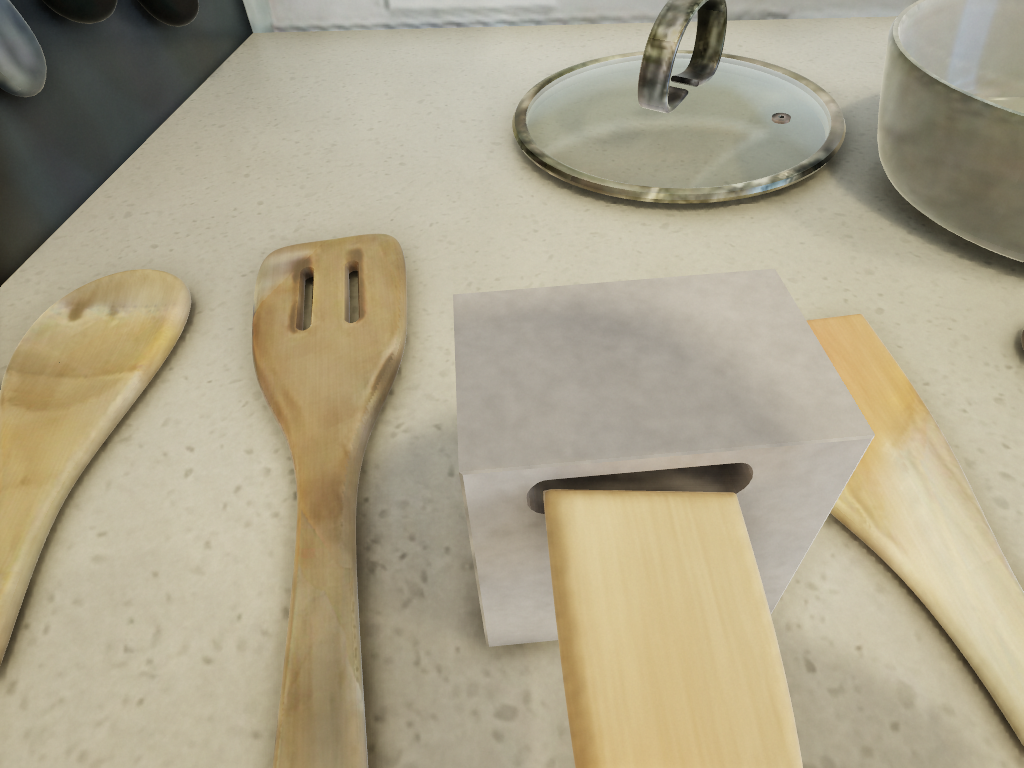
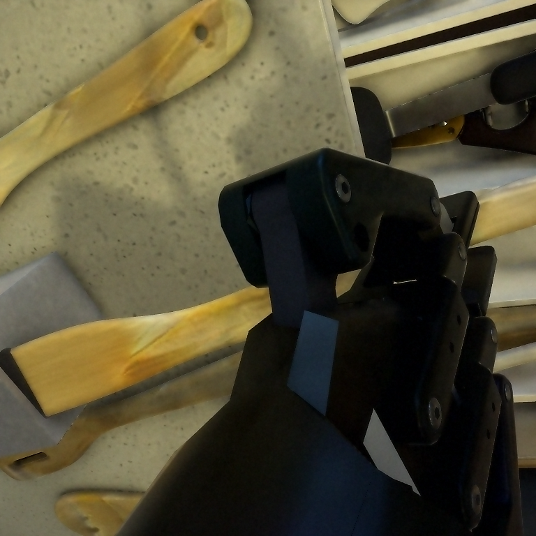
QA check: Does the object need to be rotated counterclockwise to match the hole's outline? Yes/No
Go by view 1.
Yes
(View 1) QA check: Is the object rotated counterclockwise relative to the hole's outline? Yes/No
No
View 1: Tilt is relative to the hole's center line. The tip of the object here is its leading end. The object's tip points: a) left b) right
b
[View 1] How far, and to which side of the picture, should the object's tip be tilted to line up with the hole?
2° to the left
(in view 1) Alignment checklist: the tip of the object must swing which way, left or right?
left
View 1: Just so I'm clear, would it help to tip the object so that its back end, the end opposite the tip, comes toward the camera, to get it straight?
Yes
